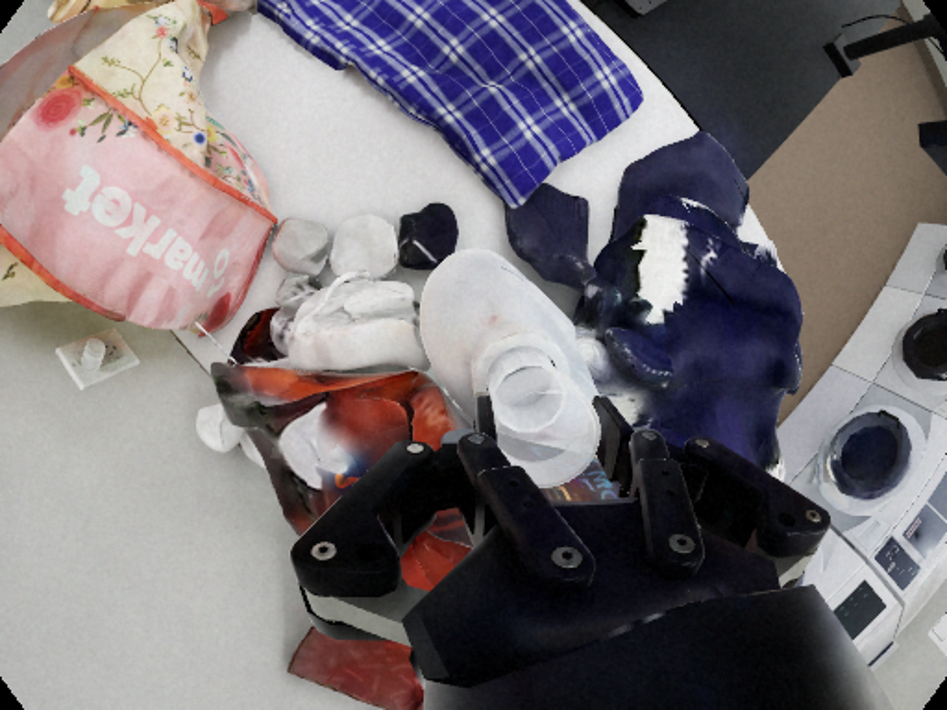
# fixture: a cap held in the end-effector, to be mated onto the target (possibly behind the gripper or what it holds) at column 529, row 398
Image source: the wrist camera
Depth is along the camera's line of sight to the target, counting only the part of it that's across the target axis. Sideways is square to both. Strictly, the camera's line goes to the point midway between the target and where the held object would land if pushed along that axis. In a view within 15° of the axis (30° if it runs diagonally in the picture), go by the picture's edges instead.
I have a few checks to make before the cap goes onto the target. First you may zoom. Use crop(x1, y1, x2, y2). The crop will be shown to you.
crop(420, 330, 610, 520)
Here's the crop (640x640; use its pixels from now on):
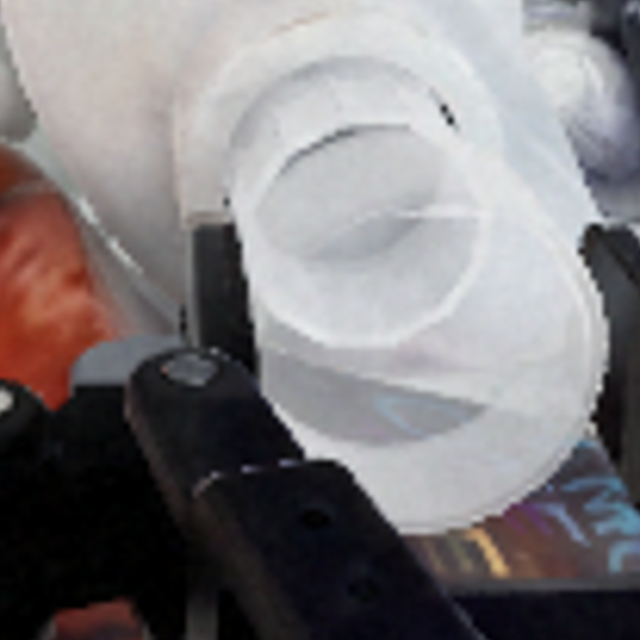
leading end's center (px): (395, 297)
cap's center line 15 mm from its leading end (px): (414, 339)
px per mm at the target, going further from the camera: 5.9
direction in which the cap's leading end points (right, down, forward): [-0.01, -0.20, 0.98]
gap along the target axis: 30 mm
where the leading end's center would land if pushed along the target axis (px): (360, 214)
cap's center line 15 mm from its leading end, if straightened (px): (415, 348)
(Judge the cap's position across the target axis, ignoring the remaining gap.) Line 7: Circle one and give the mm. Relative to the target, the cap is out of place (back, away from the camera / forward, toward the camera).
Forward, toward the camera, 4 mm
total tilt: 4.5 degrees
